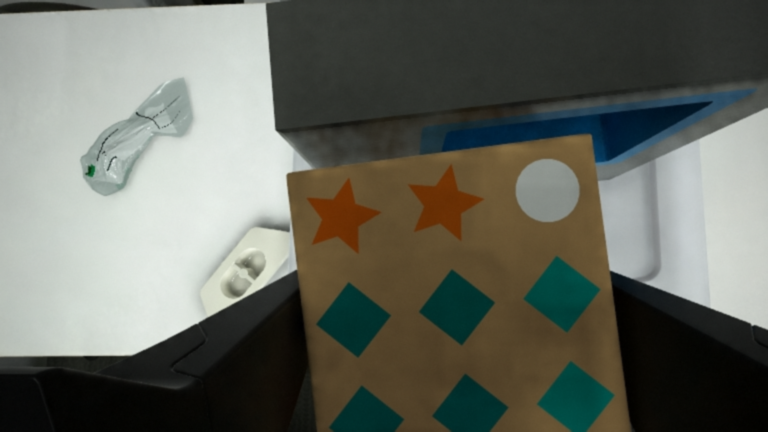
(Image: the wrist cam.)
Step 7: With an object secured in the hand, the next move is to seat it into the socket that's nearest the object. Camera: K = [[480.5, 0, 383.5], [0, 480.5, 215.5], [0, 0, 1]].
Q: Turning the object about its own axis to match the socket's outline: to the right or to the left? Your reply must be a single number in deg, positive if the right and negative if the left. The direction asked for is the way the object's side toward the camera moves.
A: -1

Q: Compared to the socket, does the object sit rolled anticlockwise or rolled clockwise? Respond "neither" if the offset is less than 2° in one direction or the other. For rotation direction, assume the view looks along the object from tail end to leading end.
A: neither
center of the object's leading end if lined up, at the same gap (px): x=546, y=169

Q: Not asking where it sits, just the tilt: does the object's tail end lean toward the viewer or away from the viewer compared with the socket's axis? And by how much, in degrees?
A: 6° away

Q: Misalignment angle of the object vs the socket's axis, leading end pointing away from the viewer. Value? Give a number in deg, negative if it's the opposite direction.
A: -6
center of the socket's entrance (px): x=543, y=149

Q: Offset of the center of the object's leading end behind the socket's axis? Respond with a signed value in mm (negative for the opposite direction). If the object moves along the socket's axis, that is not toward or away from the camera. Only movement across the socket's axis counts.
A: -26.0
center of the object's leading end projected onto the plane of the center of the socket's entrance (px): x=425, y=145
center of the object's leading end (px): x=428, y=167
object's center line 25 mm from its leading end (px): x=440, y=269

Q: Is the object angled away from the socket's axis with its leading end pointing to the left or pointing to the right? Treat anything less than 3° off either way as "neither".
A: neither

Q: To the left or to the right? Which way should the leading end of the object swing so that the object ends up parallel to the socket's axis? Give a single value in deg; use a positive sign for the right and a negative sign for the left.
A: 0
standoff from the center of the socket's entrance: 5.7 mm

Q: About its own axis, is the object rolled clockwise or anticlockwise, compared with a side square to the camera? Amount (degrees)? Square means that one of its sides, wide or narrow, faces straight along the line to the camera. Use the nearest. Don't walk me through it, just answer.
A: 4° clockwise
